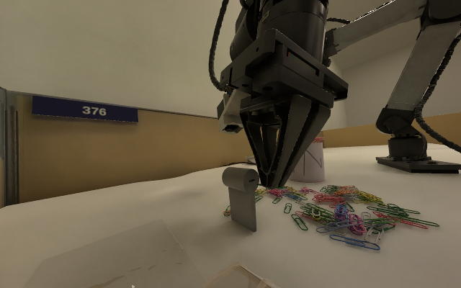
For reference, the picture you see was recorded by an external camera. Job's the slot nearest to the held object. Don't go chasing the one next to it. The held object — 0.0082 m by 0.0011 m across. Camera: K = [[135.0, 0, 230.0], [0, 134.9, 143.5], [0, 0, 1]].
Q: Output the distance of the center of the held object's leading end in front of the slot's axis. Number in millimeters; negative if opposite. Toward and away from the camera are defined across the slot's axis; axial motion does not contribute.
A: -6
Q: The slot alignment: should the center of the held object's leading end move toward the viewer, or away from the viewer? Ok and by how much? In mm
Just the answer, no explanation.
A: 6 mm toward
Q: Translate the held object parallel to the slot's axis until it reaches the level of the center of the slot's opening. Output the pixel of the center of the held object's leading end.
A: (255, 183)
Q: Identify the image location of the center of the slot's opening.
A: (251, 180)
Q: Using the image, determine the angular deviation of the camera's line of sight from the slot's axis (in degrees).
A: 47
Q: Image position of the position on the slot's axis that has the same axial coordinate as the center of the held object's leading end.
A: (253, 181)
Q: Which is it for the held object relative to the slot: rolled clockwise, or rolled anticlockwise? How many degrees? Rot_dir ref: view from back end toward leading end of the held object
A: Hard to tell from this view: probably between 45° clockwise and 2° clockwise. A closer look or another angle would help.
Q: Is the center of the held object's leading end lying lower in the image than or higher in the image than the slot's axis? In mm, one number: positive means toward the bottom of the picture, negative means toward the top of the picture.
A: 2
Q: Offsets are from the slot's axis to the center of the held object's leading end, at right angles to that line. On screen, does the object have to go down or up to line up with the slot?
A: Up
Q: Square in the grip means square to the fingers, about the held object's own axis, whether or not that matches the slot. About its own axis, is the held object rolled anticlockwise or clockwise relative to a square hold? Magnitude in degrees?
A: Can't tell exactly from this view: somewhere between 27° clockwise and 15° anticlockwise. I'd look again from closer, or from another side.
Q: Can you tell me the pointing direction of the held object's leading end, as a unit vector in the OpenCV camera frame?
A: [-0.51, 0.15, 0.85]
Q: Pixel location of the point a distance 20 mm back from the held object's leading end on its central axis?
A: (272, 186)
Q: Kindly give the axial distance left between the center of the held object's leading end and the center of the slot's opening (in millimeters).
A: 3
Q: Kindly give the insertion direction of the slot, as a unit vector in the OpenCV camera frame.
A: [-0.61, 0.08, 0.79]
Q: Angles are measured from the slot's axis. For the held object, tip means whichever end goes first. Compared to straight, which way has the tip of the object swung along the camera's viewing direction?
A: Away from the camera
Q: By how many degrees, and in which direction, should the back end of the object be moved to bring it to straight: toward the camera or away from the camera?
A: 8°, away from the camera
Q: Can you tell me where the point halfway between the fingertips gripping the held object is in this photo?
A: (271, 187)
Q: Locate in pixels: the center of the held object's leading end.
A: (257, 184)
